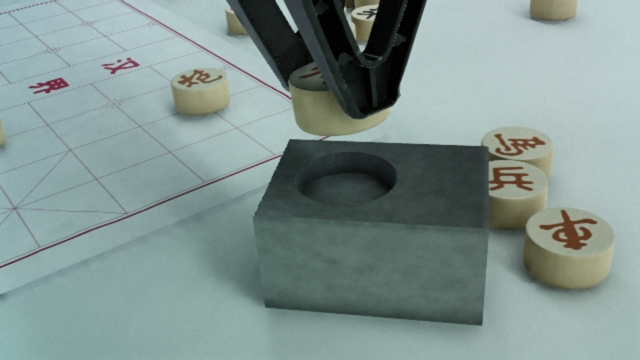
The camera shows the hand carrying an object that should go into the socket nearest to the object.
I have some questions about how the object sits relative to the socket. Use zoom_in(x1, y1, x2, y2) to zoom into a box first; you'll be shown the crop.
zoom_in(220, 50, 450, 280)
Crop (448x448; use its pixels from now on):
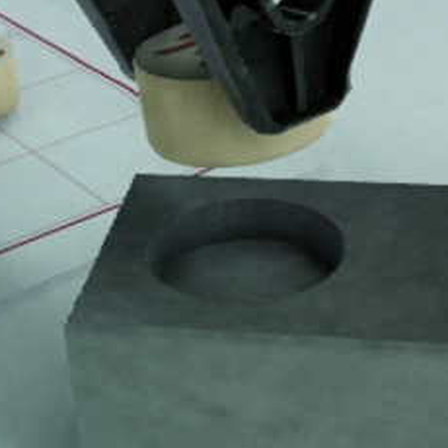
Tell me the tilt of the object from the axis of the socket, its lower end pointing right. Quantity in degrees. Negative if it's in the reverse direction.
4.9
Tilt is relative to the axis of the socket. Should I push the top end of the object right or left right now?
Right
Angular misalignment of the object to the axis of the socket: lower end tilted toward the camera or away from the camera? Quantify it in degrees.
toward, 2.8 degrees
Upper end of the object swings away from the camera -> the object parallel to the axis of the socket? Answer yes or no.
no
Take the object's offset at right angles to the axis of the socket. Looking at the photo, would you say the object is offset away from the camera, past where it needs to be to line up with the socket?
No
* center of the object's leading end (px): [240, 129]
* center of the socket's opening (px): [245, 247]
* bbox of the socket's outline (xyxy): [146, 198, 344, 302]
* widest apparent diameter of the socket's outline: 199 px
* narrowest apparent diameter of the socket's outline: 104 px
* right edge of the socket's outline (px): [345, 242]
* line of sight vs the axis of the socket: 58.5 degrees
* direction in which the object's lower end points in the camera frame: [0.15, 0.87, 0.48]
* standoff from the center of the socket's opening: 24 mm
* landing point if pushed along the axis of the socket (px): [248, 281]
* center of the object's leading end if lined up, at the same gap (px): [237, 99]
